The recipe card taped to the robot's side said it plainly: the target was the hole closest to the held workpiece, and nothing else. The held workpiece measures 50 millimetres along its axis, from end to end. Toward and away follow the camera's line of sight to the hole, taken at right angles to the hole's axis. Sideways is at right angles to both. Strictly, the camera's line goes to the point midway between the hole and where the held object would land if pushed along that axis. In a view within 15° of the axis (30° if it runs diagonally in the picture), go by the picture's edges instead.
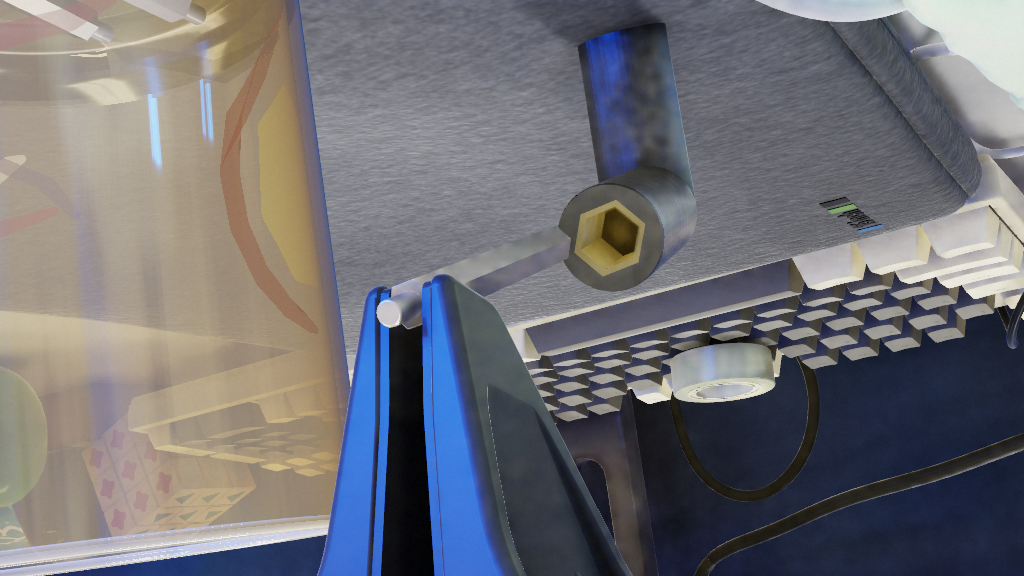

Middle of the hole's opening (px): [609, 238]
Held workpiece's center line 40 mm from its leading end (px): [429, 296]
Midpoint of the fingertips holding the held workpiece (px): [436, 296]
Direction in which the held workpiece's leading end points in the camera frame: [0.36, -0.17, 0.92]
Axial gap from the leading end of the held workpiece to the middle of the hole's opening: 26 mm
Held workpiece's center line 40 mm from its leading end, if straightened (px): [452, 299]
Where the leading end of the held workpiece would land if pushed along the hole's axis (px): [598, 221]
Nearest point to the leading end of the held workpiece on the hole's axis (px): [566, 265]
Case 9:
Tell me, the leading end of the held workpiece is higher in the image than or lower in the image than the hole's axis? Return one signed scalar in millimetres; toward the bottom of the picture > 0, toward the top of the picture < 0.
-3
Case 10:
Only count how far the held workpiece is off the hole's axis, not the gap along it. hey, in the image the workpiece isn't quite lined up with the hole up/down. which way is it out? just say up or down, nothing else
up
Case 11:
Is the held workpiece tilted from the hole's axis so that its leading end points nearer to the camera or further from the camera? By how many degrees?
Nearer, 3 deg
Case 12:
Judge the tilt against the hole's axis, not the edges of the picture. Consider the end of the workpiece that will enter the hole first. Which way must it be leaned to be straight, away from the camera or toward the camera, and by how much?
Away from the camera, 3°
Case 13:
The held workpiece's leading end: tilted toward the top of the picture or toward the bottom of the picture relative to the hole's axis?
Down
